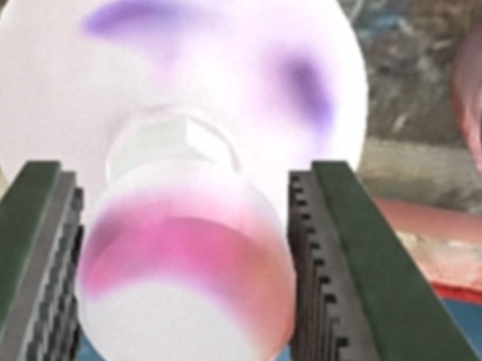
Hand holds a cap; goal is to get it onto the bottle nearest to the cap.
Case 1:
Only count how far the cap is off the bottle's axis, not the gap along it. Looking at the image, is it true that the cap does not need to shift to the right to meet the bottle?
Yes
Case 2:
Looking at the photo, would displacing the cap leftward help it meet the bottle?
Yes
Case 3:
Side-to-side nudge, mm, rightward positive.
-2 mm
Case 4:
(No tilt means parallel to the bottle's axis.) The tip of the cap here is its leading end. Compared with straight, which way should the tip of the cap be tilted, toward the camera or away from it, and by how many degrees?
Toward the camera, 2°
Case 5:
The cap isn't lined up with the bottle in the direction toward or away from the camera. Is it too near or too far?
Too near
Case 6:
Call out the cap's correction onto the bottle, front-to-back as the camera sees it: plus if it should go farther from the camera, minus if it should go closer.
+9 mm
